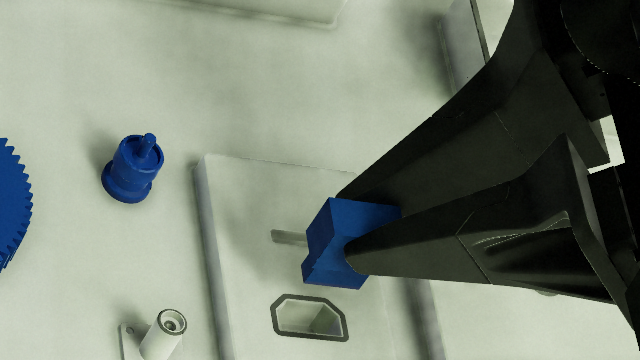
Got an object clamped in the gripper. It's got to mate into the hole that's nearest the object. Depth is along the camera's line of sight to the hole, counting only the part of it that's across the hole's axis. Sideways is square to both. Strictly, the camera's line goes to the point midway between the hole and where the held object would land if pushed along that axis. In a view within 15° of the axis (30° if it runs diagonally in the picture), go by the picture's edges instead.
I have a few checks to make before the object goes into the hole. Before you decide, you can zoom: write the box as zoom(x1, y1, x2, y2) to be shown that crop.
zoom(240, 200, 400, 360)
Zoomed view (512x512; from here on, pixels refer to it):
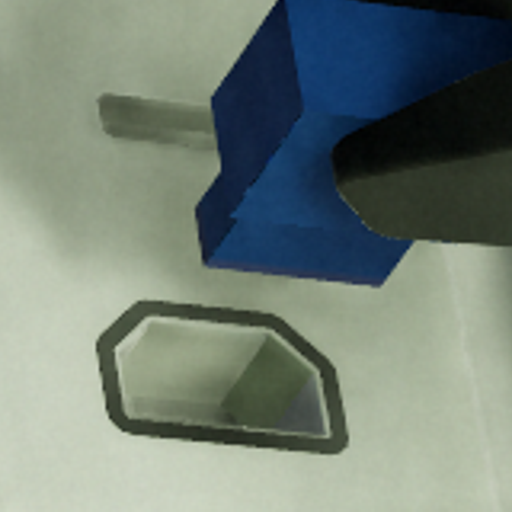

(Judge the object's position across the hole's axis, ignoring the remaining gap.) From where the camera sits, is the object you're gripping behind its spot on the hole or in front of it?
Behind

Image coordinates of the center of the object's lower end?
(286, 238)

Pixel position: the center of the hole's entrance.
(219, 374)

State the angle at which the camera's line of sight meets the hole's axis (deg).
42

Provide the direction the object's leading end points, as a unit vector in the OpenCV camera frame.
[-0.39, 0.58, 0.72]

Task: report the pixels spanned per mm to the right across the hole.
11.5

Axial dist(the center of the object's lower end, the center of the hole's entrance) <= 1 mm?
No

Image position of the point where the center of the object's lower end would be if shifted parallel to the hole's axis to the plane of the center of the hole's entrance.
(206, 352)
